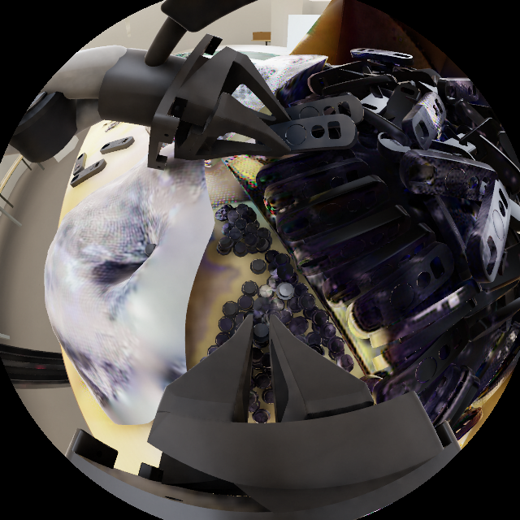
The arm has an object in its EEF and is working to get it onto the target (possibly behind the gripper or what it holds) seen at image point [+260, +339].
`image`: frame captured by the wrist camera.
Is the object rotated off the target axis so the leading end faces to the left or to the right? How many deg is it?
Unclear from this view: somewhere between 9° left and 22° right. I'd look again from closer, or from another side.
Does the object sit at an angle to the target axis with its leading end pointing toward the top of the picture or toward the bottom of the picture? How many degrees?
Hard to tell from this view: probably between 15° down and 47° down. I'd look again from closer, or from another side.
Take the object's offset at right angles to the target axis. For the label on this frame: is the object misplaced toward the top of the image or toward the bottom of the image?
Top
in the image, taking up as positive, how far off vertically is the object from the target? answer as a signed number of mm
+4.2 mm
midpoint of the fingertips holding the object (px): [261, 322]
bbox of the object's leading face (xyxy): [250, 324, 271, 342]
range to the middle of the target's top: 13.4 cm
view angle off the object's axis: 22°
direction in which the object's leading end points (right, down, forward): [-0.03, 0.70, 0.72]
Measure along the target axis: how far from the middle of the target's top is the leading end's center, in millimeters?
Unclear from nearly end-on: about 6 to 20 mm. A side view would help.
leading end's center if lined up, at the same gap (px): [260, 339]
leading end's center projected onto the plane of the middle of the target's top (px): [261, 333]
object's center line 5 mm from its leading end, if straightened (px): [260, 333]
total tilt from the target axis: 21°
